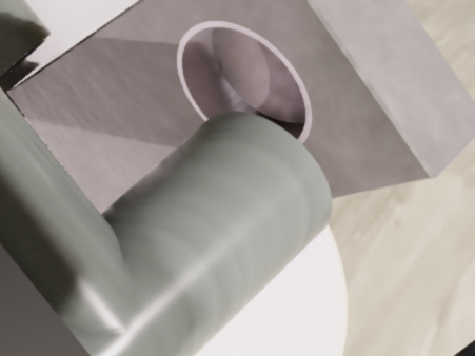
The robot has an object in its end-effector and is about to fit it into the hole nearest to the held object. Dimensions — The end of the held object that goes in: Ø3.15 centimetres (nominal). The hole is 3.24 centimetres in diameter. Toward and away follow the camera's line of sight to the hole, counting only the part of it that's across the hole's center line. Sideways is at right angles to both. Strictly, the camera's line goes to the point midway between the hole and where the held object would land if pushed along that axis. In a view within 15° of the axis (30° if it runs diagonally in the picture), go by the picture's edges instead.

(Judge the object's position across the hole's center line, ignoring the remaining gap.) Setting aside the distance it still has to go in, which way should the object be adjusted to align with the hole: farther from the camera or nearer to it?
Farther

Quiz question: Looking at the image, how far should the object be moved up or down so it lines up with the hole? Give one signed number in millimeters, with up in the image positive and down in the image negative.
+16.2 mm

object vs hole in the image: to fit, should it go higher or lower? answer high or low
high

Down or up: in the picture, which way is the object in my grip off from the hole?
down
